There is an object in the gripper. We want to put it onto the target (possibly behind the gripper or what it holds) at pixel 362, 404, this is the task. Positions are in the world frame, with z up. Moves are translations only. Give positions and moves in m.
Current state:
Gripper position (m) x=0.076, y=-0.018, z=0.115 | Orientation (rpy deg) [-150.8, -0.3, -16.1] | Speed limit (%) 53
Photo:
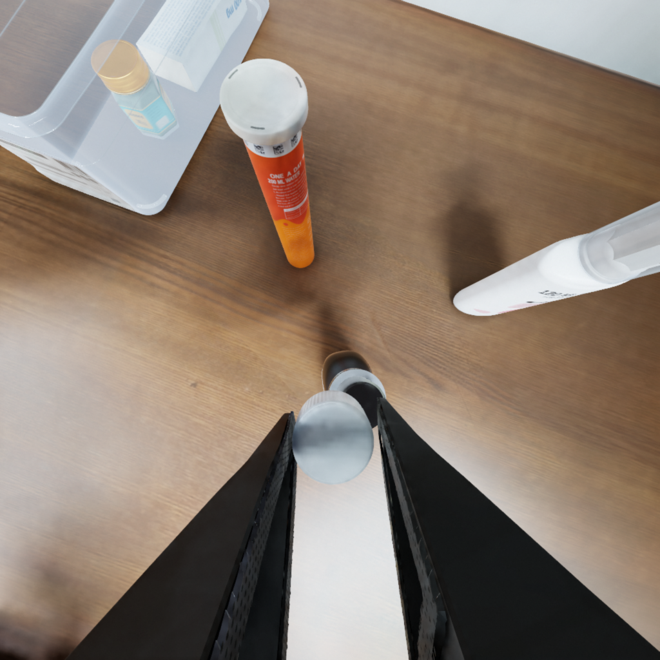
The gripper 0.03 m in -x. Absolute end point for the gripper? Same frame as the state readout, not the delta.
x=0.046, y=-0.018, z=0.115

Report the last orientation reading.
[-150.8, -0.3, -16.1]
